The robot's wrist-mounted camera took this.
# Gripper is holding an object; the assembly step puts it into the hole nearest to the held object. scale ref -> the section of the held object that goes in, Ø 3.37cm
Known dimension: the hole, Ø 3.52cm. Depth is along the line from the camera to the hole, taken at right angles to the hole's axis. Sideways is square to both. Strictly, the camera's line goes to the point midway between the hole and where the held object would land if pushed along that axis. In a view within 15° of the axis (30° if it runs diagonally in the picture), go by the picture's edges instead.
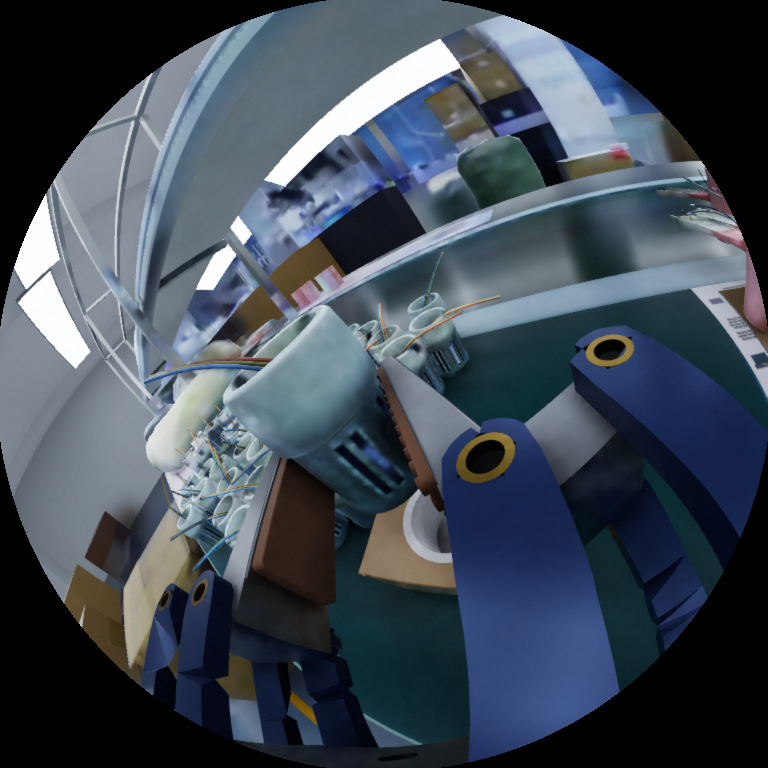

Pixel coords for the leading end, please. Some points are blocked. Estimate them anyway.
(385, 468)
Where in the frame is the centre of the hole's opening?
(450, 511)
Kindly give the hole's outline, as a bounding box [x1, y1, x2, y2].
[411, 473, 493, 553]
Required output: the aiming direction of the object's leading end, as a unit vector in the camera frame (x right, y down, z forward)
[0.53, 0.70, 0.48]
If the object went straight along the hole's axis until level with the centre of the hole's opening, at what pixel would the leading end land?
(428, 507)
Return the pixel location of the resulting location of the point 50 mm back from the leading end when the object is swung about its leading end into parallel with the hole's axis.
(276, 356)
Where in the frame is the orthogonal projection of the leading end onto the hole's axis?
(410, 471)
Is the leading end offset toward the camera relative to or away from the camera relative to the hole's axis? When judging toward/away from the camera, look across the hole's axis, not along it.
Away
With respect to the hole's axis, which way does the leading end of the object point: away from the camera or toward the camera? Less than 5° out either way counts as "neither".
neither
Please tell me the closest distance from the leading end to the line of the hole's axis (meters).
0.0102 m
